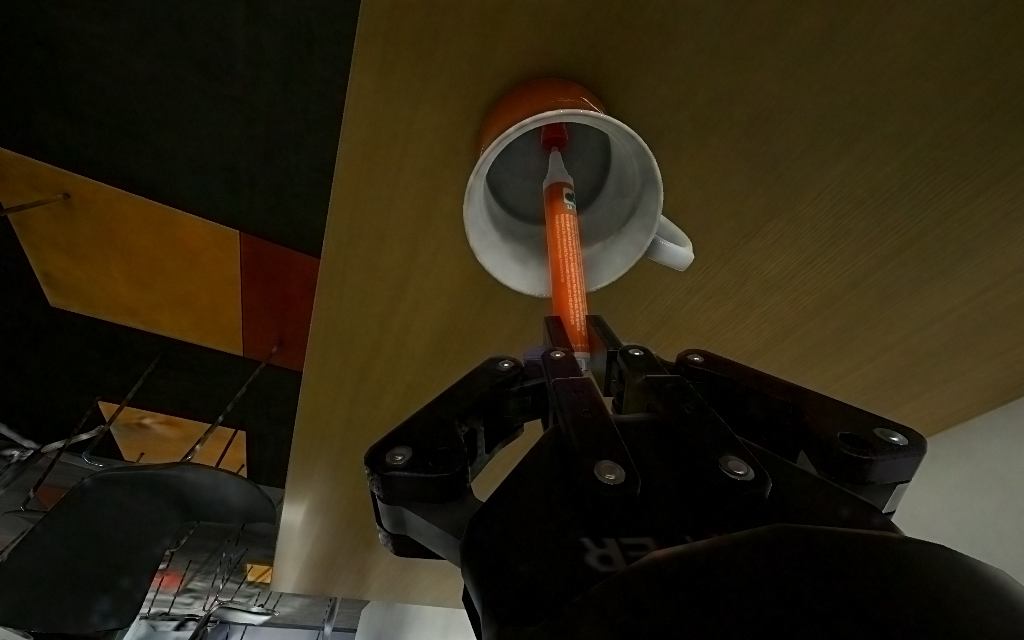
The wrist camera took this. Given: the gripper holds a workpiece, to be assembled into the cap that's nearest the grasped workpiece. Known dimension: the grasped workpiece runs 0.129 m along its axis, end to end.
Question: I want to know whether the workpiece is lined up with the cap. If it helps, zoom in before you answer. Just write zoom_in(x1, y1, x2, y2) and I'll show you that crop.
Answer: zoom_in(500, 110, 600, 210)
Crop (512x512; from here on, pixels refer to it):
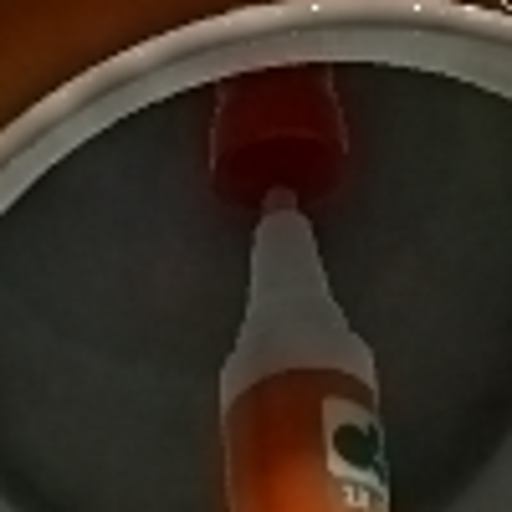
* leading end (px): (278,194)
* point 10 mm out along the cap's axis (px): (284,256)
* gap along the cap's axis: 1.0 mm
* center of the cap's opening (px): (279,173)
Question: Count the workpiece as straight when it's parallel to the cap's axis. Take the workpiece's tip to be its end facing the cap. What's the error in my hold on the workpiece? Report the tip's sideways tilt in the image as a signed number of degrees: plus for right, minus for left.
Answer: -1.7°
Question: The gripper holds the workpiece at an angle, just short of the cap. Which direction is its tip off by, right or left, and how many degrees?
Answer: Left, 1.7 degrees
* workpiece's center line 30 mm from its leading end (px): (300,416)
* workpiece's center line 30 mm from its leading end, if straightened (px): (293,444)
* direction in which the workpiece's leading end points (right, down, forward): [-0.04, -0.95, 0.32]
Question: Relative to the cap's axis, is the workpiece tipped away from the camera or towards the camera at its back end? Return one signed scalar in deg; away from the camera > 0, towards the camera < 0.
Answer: -9.9
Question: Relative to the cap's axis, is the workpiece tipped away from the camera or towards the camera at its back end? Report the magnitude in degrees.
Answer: towards, 9.9°
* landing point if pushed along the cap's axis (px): (278,187)
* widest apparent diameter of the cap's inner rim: 116 px
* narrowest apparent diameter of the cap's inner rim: 72 px
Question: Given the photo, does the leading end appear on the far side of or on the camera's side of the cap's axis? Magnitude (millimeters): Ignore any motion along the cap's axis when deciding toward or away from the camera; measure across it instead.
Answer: far side, 2.3 mm
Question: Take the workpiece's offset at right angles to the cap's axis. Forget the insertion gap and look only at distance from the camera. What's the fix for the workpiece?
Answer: Move it toward the camera.
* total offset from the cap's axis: 2.3 mm
